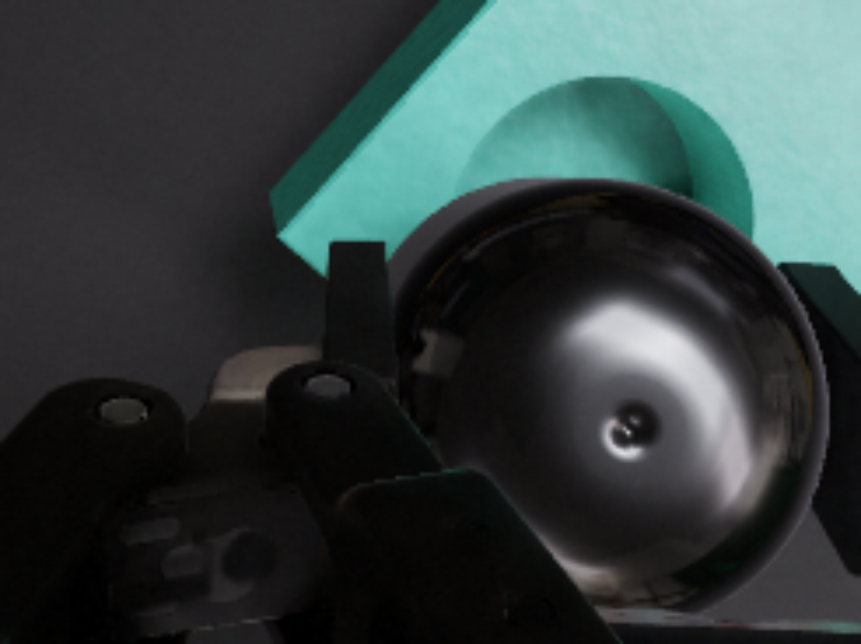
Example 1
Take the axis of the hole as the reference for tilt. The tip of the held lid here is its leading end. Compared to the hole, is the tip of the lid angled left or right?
Right.

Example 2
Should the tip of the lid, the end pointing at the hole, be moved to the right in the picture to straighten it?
No

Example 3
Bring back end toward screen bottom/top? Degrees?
Toward screen bottom, 10°

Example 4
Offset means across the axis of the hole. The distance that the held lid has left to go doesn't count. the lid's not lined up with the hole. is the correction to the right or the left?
to the right

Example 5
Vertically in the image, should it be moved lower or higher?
Higher
